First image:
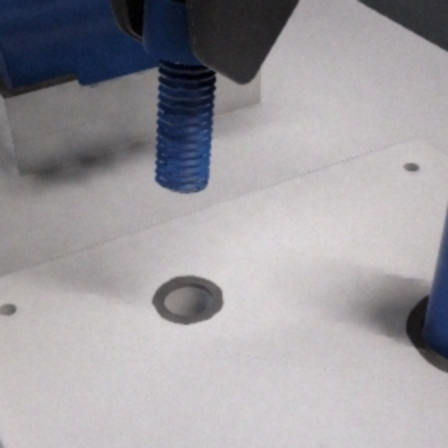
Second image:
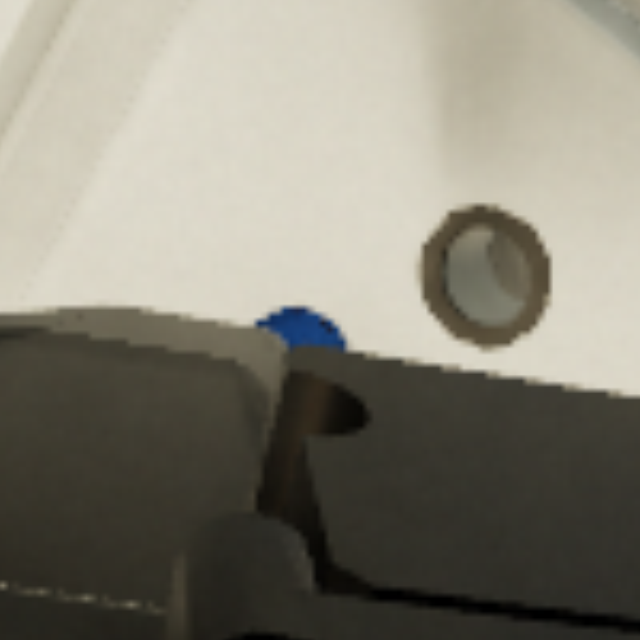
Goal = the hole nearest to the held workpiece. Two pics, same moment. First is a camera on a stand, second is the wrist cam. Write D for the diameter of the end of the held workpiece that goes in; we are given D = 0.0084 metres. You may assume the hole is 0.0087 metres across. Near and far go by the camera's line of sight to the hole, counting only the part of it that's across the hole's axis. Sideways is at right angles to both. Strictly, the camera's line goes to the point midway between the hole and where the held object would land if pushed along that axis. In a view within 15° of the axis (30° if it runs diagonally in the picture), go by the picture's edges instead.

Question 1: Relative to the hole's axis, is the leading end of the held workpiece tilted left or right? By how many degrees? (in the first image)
Left, 7 degrees
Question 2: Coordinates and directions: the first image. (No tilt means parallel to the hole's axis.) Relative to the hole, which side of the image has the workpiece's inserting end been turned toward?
Left
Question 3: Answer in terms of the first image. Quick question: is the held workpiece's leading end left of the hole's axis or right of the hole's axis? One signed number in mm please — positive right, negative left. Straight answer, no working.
0.1
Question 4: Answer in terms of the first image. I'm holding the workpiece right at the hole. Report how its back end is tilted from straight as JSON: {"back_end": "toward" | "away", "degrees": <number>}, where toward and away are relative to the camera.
{"back_end": "away", "degrees": 7}
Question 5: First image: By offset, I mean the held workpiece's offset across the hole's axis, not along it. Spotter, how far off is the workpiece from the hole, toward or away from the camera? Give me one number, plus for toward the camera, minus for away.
+3.0 mm
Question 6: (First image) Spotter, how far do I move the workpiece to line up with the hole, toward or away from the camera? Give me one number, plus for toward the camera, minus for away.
-3.0 mm
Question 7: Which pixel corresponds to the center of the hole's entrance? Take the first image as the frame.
(188, 299)
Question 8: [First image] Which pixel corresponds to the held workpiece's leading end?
(181, 182)
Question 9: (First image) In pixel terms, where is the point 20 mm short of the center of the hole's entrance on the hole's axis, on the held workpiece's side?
(182, 206)
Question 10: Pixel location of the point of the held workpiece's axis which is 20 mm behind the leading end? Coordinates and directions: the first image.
(190, 52)
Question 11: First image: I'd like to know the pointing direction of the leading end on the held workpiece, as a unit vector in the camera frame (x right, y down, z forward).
[-0.09, 0.81, 0.57]
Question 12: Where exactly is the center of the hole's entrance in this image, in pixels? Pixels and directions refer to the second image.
(484, 277)
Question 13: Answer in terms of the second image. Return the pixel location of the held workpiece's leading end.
(301, 357)
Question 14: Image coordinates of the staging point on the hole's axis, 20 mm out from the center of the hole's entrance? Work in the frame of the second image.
(372, 324)
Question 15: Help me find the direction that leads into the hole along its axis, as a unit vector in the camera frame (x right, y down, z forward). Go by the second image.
[0.56, -0.18, 0.81]
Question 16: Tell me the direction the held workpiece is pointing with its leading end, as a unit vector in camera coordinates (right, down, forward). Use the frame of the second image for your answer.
[0.42, -0.24, 0.88]
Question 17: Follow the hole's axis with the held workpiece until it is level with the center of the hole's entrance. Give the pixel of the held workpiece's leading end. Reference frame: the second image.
(458, 291)
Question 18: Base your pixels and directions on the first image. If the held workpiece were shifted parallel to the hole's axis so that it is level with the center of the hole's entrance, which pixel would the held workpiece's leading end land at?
(189, 310)
